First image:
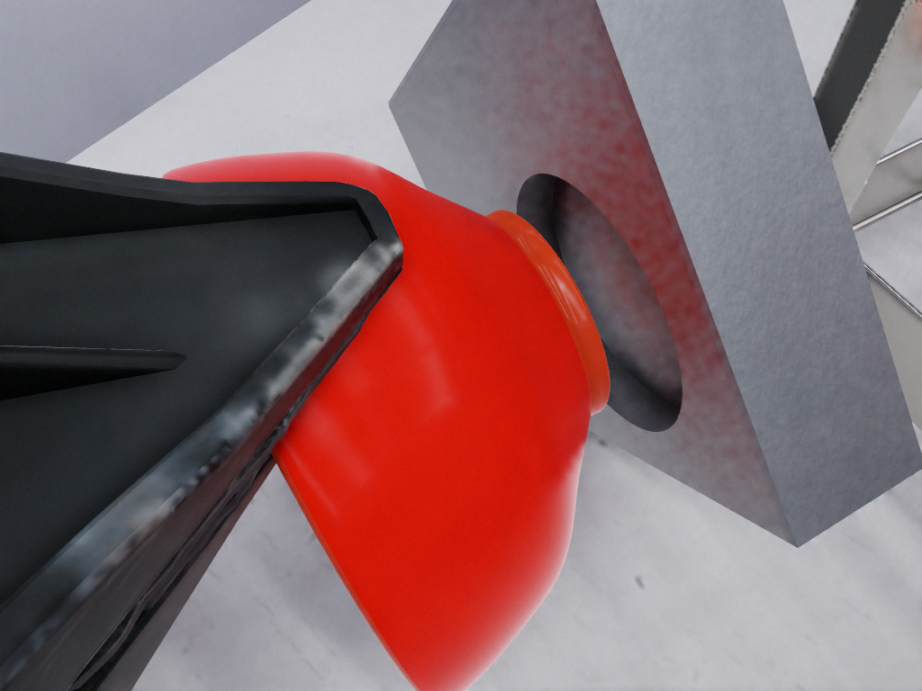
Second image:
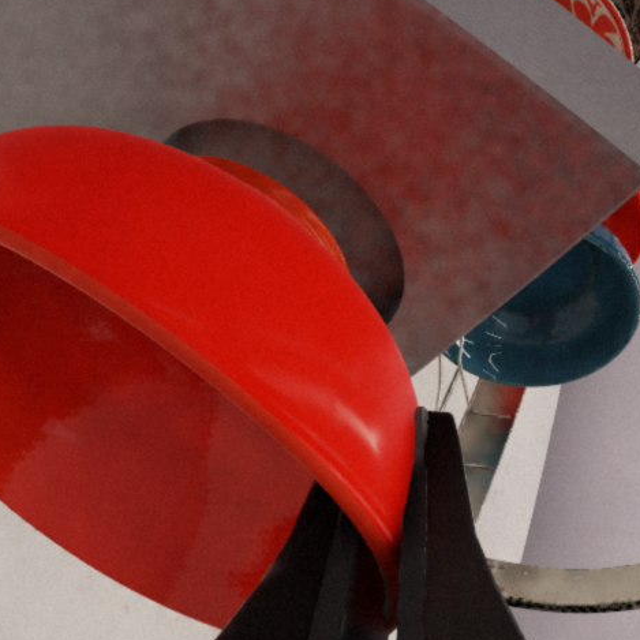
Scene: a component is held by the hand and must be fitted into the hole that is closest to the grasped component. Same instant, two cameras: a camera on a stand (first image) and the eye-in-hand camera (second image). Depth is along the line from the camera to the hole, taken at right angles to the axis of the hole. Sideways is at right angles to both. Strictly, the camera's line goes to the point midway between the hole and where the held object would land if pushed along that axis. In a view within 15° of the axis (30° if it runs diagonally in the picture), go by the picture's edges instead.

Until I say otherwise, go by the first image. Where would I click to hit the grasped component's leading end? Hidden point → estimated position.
[546, 311]
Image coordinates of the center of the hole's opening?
[588, 306]
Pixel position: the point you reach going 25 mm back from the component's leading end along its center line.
[447, 363]
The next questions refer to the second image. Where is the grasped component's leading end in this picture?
[242, 253]
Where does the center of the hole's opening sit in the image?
[268, 243]
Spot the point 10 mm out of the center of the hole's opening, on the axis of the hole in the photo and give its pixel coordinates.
[245, 273]
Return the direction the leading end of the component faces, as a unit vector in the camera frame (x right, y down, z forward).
[0.38, -0.57, 0.73]
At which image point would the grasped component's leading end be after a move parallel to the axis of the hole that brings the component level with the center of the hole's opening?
[261, 228]
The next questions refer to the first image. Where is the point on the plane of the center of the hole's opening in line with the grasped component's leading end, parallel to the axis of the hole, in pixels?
[578, 294]
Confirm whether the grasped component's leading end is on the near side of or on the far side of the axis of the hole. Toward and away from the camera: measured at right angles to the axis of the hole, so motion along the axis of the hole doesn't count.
Far side
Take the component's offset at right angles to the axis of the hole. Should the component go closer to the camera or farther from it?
Closer
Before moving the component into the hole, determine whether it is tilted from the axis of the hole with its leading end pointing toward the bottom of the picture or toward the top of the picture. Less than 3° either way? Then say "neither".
neither
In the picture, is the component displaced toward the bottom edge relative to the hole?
No
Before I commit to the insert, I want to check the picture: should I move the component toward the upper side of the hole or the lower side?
Move it toward the lower side in the picture.
